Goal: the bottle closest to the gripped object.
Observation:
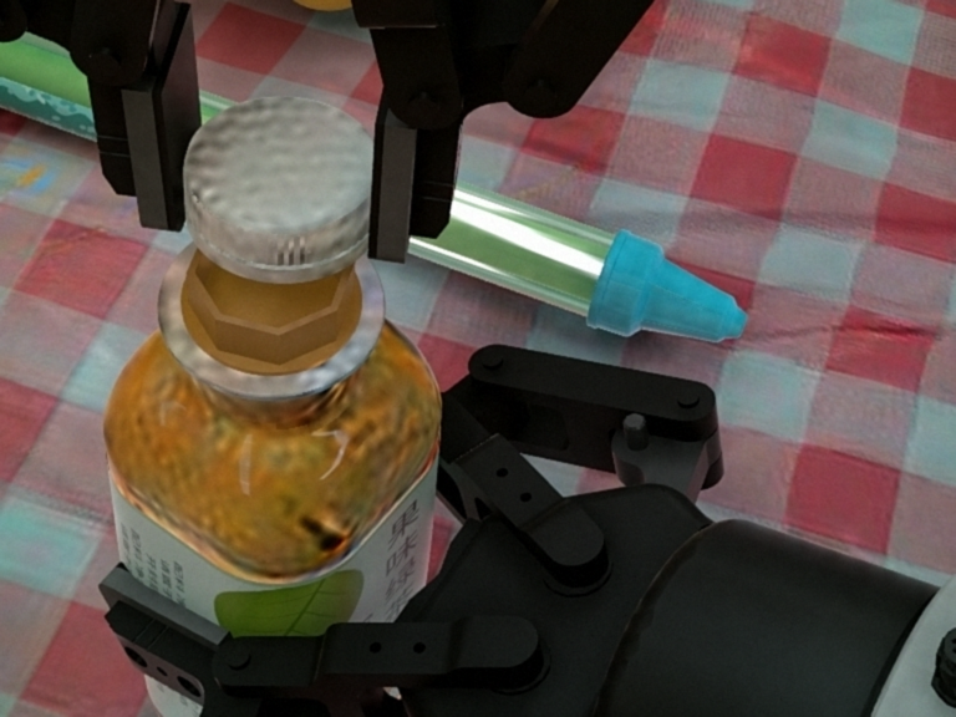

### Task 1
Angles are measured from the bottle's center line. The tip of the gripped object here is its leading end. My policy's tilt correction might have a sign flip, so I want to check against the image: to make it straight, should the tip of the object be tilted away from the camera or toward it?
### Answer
The tip should be tilted away from the camera.
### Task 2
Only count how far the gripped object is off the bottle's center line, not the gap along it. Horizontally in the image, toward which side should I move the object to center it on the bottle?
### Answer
The left.
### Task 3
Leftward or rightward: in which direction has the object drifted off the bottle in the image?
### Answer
Rightward
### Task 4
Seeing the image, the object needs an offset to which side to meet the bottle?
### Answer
The left
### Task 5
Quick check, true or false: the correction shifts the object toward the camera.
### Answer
True
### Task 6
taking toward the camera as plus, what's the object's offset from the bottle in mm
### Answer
-11 mm
